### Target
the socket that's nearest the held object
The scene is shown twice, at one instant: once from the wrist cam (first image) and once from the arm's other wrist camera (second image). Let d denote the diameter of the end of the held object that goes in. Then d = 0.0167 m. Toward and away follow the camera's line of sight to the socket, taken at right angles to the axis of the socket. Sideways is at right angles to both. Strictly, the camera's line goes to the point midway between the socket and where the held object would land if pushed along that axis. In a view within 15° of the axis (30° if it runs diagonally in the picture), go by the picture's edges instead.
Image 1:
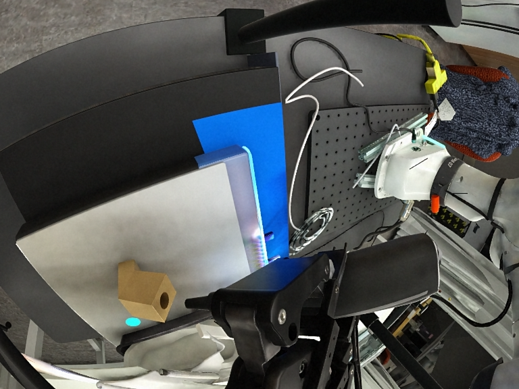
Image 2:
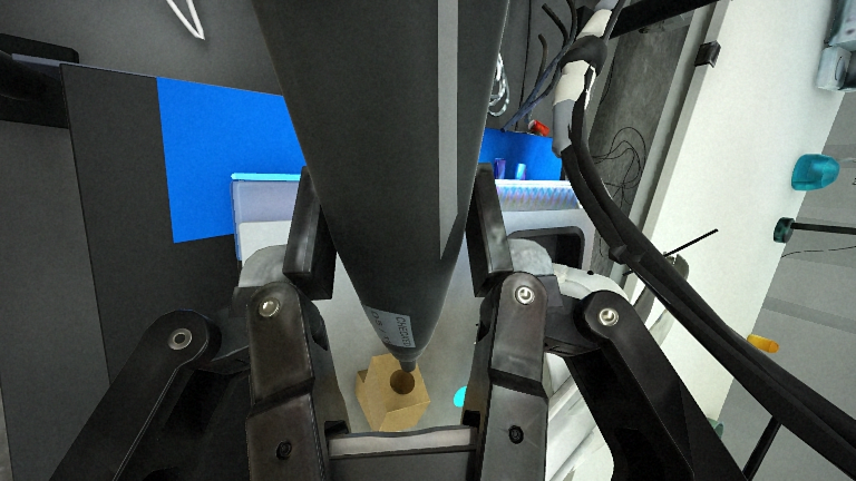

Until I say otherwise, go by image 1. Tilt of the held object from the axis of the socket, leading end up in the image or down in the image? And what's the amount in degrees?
6 degrees down
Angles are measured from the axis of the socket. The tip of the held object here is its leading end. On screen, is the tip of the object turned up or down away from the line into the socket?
down
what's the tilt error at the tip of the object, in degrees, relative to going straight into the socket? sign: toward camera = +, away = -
-16°
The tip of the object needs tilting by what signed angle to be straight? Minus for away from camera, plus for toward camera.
+16°
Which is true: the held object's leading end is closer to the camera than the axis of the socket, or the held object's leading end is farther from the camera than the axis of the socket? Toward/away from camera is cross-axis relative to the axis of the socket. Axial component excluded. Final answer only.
closer
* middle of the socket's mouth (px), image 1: [164, 300]
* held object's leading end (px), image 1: [188, 303]
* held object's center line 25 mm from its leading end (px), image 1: [209, 302]
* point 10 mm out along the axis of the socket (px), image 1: [173, 301]
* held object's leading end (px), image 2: [408, 364]
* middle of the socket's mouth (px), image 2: [402, 381]
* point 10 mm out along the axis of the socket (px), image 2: [405, 374]
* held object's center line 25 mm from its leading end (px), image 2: [407, 348]
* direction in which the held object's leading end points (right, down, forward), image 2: [-0.02, 0.67, 0.74]
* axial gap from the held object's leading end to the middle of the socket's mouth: 29 mm
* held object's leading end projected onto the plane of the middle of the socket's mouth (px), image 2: [398, 385]
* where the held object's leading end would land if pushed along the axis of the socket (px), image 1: [162, 300]
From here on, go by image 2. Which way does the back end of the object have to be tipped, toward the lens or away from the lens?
Away from the lens
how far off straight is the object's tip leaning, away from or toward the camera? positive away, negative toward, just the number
+13°
